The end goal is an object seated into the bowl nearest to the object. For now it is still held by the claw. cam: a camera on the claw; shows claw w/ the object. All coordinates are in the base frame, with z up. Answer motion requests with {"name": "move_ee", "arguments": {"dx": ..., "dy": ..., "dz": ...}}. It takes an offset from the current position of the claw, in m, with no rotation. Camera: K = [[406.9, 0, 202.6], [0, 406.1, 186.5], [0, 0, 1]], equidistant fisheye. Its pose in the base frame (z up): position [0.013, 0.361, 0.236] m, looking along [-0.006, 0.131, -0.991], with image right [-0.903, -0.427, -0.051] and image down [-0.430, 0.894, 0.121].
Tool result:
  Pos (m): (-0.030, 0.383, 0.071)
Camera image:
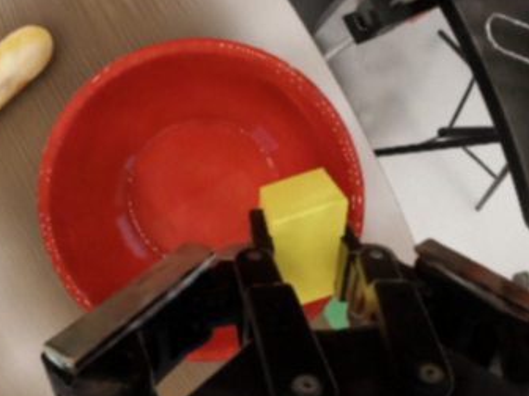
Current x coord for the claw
-0.030

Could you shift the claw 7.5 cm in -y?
{"name": "move_ee", "arguments": {"dx": 0.000, "dy": -0.075, "dz": 0.000}}
